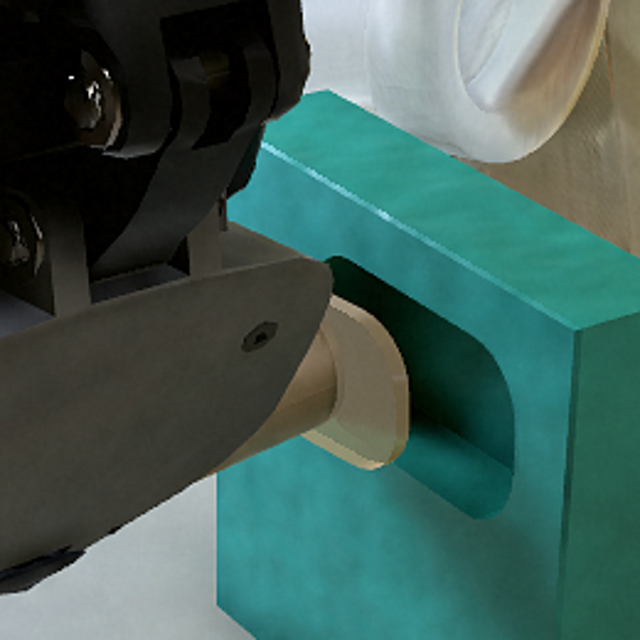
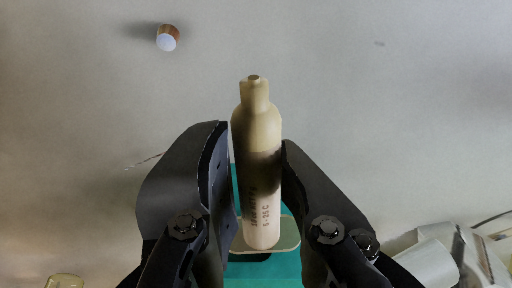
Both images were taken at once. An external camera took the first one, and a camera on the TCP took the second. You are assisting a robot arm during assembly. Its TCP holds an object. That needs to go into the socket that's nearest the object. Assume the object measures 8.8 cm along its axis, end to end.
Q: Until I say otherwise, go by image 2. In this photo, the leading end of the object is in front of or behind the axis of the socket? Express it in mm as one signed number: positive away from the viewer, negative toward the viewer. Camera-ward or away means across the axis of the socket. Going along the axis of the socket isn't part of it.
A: 1.9
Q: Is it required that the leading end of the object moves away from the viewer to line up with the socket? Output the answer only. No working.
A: no
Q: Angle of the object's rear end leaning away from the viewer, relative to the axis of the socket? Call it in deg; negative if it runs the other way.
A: 2.1
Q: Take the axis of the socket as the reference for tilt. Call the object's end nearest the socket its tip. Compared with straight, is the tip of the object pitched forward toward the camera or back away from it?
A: The tip is pitched forward toward the camera.
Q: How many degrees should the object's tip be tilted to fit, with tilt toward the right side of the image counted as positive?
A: -7.3°
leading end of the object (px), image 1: x=301, y=352
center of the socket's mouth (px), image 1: x=406, y=385
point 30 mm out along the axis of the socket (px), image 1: x=193, y=449
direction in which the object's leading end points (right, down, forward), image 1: [0.73, -0.34, 0.59]
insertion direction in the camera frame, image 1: [0.81, -0.24, 0.53]
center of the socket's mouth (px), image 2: x=232, y=240
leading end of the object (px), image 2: x=261, y=234
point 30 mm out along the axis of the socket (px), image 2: x=234, y=205
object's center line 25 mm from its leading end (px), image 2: x=260, y=202
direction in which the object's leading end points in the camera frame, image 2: [0.04, 0.76, 0.65]
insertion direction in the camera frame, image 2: [-0.08, 0.73, 0.68]
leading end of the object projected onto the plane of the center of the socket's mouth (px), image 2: x=260, y=240
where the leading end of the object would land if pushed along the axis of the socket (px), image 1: x=338, y=341
